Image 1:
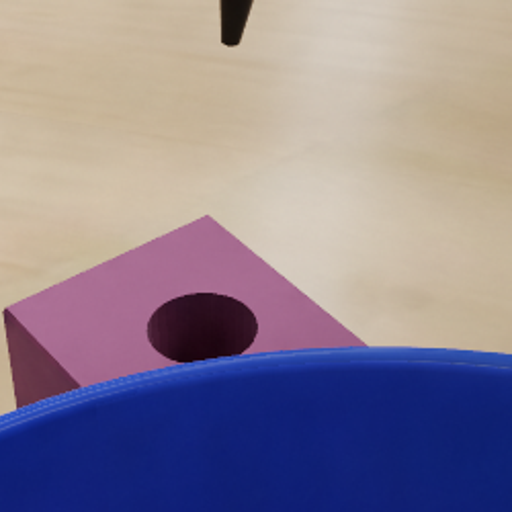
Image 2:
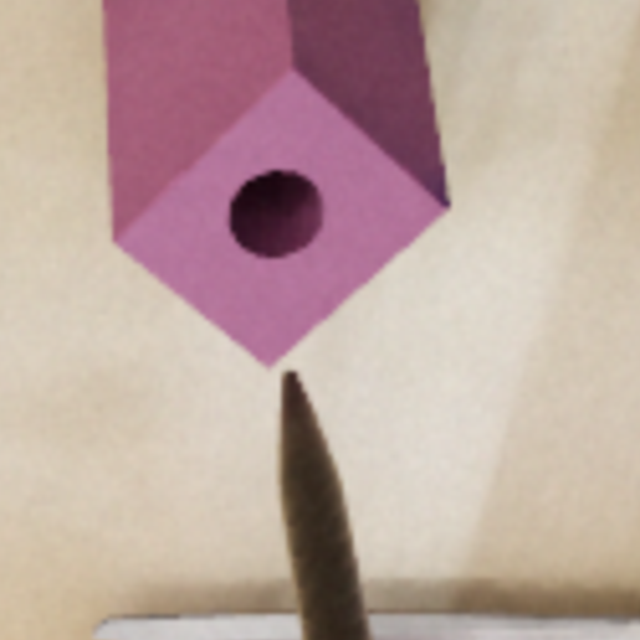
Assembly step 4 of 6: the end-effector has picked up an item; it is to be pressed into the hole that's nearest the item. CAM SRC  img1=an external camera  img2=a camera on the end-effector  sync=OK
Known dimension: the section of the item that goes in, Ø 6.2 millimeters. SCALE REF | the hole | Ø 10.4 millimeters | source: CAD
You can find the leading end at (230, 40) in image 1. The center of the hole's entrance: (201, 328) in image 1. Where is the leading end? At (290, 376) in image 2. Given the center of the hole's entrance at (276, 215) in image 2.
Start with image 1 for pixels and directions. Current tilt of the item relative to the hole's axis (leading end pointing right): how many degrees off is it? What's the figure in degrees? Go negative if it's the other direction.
-7
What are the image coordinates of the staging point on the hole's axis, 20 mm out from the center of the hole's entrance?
(197, 154)
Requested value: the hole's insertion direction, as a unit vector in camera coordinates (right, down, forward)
[0.15, 0.70, 0.70]
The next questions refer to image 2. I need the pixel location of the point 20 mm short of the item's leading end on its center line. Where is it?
(309, 486)
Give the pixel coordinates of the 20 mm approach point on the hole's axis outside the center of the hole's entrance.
(287, 332)
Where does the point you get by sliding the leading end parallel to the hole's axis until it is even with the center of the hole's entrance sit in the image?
(272, 190)
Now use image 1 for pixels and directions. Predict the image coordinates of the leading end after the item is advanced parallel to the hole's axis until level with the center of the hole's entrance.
(233, 327)
